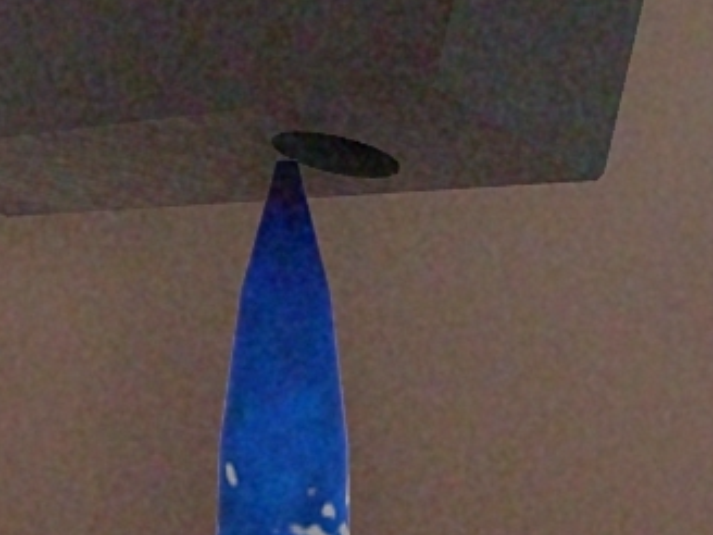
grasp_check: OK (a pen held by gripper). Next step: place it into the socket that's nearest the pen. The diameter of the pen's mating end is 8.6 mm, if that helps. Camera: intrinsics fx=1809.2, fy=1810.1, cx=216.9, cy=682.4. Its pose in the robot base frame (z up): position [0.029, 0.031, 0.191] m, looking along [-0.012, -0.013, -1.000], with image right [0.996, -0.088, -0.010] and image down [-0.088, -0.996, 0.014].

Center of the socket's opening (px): (335, 155)
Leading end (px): (286, 159)
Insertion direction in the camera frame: [0.22, -0.98, -0.02]
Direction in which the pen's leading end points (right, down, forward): [0.01, -0.97, -0.24]
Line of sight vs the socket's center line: 74.3°
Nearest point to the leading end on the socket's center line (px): (334, 162)
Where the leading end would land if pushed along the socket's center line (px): (288, 152)
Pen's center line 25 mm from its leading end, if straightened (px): (216, 474)

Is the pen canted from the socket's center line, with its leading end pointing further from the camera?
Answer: No

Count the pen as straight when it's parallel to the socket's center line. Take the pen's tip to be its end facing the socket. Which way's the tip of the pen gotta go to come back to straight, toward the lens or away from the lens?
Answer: Away

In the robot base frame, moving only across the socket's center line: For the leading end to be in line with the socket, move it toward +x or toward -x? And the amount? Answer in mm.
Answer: +x, 3.5 mm

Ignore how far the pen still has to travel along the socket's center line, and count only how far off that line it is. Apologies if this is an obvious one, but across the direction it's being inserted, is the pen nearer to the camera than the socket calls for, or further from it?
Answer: further

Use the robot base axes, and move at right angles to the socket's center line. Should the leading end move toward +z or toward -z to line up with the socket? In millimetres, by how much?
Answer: +z, 2.0 mm

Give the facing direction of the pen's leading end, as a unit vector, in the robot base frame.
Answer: [0.09, 0.97, 0.22]

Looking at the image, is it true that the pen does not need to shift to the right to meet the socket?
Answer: No

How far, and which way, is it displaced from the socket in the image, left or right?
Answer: 3.6 mm left

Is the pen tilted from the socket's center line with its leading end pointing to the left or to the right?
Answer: Left

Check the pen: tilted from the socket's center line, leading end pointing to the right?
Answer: No

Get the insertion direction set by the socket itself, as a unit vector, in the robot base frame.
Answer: [0.31, 0.95, 0.00]

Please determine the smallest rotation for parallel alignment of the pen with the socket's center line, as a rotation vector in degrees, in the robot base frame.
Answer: [-12, 4, -12]
